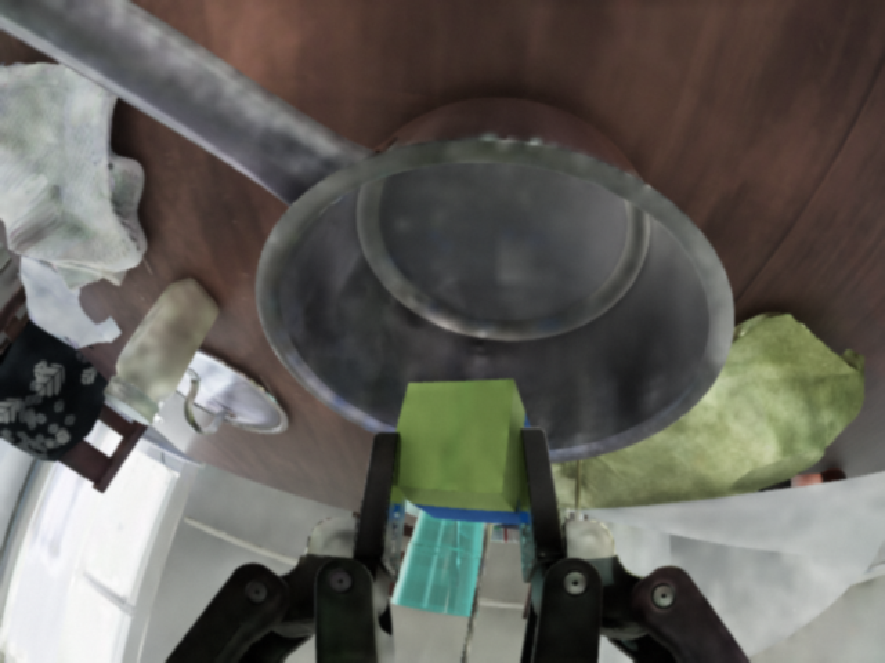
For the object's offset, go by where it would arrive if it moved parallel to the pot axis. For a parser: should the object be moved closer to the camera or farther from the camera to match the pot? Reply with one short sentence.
It should be moved closer to the camera.
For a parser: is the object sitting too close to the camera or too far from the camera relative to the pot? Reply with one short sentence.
It is too far from the camera.
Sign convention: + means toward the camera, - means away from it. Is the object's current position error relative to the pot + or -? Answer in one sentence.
The error is -.
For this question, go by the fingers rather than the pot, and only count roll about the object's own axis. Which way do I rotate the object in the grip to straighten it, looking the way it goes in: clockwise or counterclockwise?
clockwise
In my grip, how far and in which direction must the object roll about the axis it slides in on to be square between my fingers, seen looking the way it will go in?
16° clockwise
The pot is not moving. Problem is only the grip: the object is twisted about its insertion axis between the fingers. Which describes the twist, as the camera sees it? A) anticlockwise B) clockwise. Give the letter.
A
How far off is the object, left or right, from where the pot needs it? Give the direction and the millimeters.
1.3 mm left
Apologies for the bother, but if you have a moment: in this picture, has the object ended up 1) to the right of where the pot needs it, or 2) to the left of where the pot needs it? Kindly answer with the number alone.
2
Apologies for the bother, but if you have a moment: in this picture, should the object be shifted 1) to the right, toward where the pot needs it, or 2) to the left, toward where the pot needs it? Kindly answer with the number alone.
1
